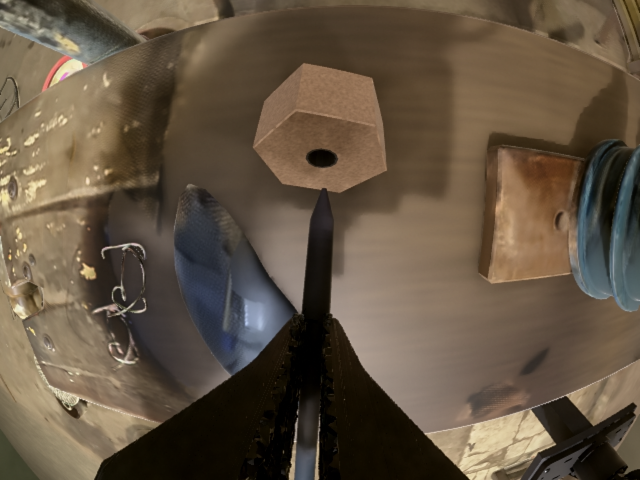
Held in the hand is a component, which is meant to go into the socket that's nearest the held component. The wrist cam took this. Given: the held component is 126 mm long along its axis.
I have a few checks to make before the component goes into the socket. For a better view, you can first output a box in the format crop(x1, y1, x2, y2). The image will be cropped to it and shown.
crop(250, 130, 440, 320)
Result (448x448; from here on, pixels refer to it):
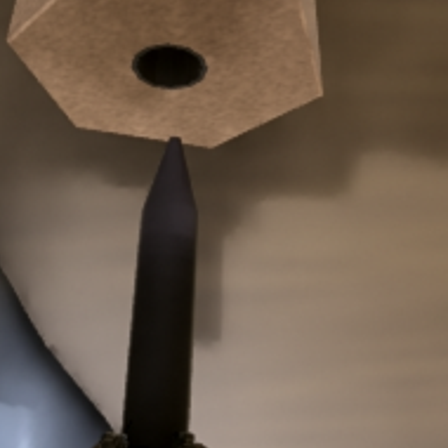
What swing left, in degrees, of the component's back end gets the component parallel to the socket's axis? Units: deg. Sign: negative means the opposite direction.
0
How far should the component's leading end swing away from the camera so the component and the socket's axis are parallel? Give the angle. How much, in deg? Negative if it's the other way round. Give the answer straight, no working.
8
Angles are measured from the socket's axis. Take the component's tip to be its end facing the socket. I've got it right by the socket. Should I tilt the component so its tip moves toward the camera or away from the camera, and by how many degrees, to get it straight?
Tip away from the camera, 8°
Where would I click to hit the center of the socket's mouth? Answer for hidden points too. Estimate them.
(169, 67)
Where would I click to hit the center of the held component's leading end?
(175, 138)
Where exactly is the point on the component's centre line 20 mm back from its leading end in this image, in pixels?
(166, 260)
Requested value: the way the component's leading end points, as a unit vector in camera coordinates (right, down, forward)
[0.07, -0.97, 0.24]
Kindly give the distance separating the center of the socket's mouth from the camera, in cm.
11.8 cm
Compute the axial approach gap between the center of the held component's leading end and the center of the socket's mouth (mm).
14
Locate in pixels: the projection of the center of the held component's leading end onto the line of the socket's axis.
(164, 137)
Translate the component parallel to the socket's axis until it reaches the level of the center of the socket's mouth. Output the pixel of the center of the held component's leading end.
(179, 69)
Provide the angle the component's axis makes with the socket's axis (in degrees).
8
